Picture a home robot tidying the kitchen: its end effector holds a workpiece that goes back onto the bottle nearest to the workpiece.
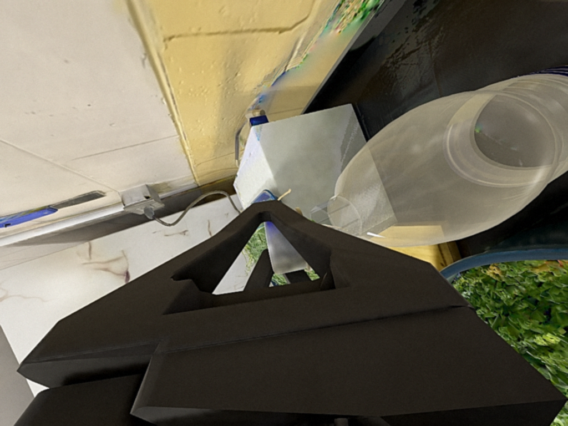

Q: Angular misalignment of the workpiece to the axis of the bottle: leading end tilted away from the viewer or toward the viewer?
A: Toward
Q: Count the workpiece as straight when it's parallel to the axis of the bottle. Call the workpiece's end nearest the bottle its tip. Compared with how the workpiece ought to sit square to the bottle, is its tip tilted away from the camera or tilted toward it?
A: Toward it
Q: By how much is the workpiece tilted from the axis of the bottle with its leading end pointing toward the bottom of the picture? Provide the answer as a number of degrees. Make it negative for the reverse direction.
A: 15
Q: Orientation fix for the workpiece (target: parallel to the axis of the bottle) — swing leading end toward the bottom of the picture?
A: No
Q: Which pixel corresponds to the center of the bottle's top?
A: (323, 228)
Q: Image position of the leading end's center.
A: (304, 238)
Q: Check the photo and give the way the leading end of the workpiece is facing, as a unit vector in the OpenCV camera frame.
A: [0.98, -0.19, 0.06]
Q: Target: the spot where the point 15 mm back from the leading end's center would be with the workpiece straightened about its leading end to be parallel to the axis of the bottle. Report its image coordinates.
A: (278, 250)
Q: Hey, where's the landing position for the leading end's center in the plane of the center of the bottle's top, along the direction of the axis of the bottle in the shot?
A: (323, 228)
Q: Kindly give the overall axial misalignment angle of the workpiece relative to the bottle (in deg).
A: 20°
